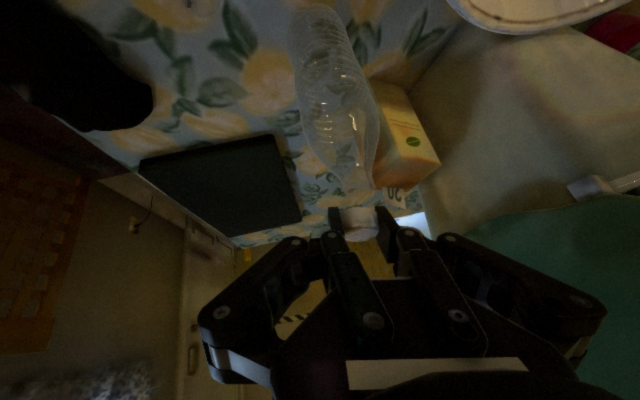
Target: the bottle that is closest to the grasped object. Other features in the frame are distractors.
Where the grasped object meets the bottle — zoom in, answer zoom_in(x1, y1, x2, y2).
zoom_in(280, 140, 380, 240)
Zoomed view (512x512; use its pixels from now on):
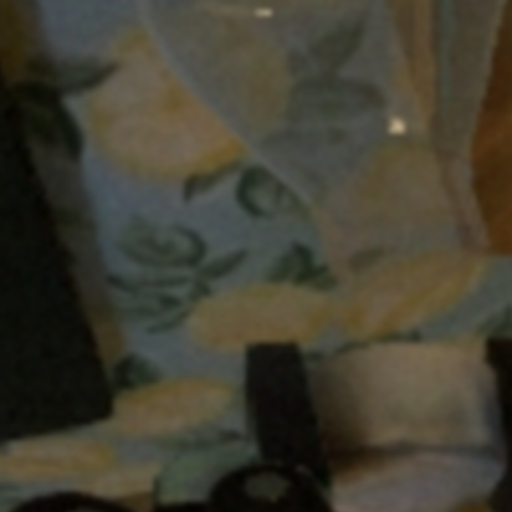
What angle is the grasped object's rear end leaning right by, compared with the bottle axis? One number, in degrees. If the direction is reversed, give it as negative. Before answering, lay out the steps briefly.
Leading end at x=390, y=388
10 mm back along its center line: x=398, y=457
If it were straight, that would be at x=409, y=457
The difference has a component of 10.4 px left
At about 7.73 px/mm, that's 10.4 / 7.73 = 1.3 mm
Its rear end leans asin(1.3 / 10) = 7° that way, so its leading end points right
Answer: -7
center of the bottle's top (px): x=410, y=258
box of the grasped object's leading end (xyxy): [285, 338, 496, 431]
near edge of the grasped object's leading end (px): x=376, y=340
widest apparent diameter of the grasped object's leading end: 212 px
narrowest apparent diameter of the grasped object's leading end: 91 px
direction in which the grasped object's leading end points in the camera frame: [-0.03, -0.87, 0.50]
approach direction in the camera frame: [-0.18, -0.88, 0.45]
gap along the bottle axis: 18.3 mm
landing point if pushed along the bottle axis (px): x=358, y=270
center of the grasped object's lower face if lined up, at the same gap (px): x=444, y=375
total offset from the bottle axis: 7.4 mm
